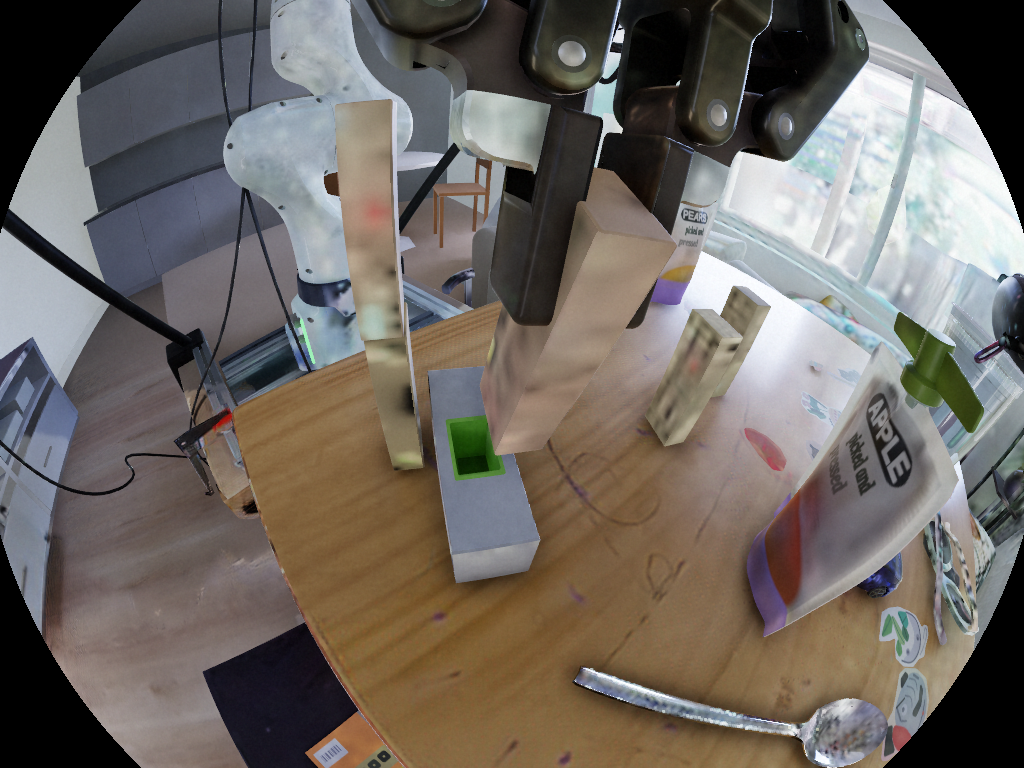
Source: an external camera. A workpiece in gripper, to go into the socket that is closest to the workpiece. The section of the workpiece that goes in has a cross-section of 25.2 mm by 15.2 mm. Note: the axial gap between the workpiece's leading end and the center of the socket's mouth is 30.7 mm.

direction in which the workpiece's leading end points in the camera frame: [-0.22, 0.54, 0.81]

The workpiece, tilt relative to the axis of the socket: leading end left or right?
left

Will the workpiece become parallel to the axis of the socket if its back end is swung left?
yes

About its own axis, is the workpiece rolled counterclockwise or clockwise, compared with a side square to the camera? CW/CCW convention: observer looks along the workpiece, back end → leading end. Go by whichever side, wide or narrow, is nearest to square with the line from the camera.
counterclockwise

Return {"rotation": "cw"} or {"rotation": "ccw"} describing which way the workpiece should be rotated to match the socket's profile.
{"rotation": "cw"}

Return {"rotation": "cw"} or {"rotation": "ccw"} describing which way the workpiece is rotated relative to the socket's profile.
{"rotation": "ccw"}
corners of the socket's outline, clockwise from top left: [449, 423], [487, 419], [501, 469], [458, 475]
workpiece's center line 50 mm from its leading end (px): [561, 300]
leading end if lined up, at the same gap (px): [475, 387]
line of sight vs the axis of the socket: 39°

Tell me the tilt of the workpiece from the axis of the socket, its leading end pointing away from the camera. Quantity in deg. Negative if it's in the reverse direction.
14
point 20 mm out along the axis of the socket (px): [474, 410]
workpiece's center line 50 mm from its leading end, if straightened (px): [528, 265]
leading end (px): [509, 416]
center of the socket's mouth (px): [473, 445]

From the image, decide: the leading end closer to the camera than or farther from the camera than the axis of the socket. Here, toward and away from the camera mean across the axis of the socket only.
closer

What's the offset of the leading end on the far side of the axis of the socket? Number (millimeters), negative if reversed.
-12.0
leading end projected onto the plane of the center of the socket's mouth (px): [502, 472]

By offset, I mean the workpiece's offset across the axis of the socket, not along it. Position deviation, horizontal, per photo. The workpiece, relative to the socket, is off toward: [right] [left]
Right

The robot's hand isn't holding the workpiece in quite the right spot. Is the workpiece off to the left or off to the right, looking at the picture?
It's off to the right.
